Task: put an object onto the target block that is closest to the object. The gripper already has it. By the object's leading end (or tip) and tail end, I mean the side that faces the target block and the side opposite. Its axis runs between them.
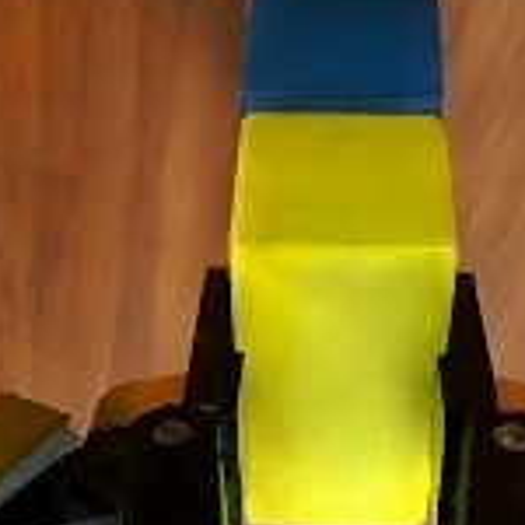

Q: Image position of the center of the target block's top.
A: [338, 238]
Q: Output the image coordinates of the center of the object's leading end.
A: [339, 265]
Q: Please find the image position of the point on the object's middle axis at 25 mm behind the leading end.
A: [337, 384]
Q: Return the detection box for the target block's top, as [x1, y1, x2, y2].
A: [236, 91, 447, 354]
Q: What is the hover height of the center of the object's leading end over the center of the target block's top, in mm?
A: 4.1 mm
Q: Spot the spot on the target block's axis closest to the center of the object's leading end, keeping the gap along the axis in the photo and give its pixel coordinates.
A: [338, 257]
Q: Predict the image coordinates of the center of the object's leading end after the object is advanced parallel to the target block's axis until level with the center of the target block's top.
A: [339, 245]
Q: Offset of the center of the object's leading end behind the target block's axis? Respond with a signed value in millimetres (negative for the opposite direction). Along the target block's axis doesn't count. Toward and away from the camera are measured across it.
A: 1.7
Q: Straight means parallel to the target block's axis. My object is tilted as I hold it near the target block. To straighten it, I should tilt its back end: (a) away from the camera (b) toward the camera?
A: a
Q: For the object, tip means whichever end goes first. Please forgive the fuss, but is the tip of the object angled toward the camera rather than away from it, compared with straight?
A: No
